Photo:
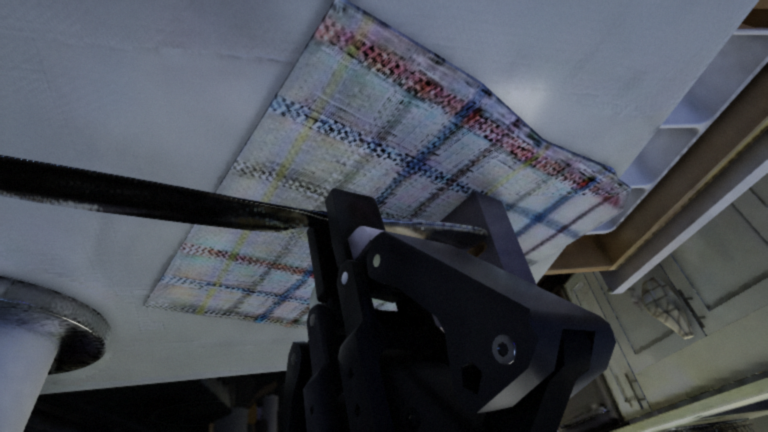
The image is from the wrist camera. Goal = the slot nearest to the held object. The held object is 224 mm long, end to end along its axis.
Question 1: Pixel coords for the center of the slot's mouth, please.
(471, 254)
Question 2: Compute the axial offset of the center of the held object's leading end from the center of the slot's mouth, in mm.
2 mm
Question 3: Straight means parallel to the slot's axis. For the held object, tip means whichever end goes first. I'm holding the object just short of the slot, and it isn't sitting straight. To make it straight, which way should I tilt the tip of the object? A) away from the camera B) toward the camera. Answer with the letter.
B
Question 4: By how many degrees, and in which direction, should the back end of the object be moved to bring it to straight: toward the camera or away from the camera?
8°, away from the camera
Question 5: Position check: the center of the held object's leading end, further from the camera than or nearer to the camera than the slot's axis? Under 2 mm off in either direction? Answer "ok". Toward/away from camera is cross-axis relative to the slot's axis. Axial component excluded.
Nearer
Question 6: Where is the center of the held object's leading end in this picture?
(480, 240)
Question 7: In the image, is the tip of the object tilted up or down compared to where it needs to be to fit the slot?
up
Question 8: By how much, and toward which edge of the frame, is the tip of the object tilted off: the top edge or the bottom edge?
7° toward the top edge
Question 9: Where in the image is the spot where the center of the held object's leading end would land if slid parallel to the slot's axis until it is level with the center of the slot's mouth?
(483, 241)
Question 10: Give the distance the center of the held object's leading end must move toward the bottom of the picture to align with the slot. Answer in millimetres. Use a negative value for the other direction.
10
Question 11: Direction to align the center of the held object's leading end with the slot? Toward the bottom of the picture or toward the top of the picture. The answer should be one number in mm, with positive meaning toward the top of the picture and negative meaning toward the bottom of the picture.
-10
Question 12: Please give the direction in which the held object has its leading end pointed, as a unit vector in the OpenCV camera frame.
[0.78, 0.13, 0.62]
